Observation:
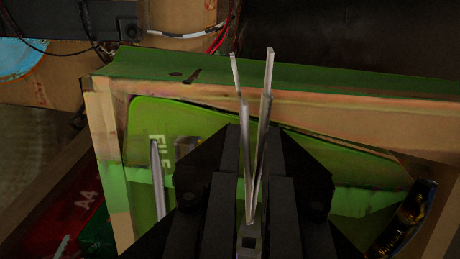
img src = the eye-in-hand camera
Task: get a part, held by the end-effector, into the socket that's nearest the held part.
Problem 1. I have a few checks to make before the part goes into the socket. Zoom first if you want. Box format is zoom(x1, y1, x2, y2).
zoom(200, 159, 300, 259)
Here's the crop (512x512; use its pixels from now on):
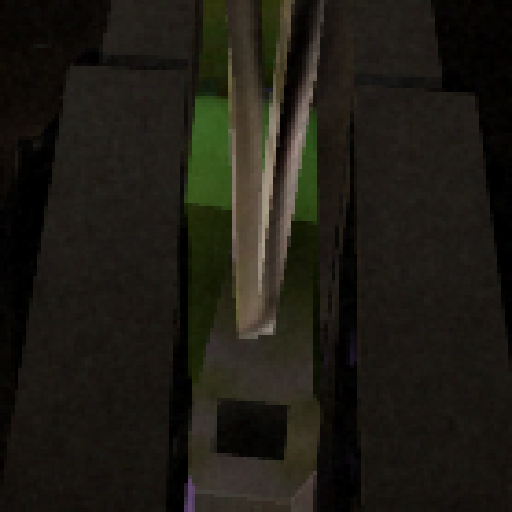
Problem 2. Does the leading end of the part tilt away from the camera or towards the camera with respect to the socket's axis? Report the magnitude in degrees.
8° away
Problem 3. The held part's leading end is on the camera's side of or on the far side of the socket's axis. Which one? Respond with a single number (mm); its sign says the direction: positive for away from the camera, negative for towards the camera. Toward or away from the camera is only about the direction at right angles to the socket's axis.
-1.5
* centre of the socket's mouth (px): (250, 428)
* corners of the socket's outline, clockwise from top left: (217, 397), (289, 405), (284, 461), (209, 452)
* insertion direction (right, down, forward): [0.00, 0.89, 0.45]
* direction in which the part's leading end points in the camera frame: [0.00, 0.82, 0.57]
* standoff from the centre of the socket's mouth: 19.1 mm
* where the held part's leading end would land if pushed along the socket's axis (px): (249, 438)
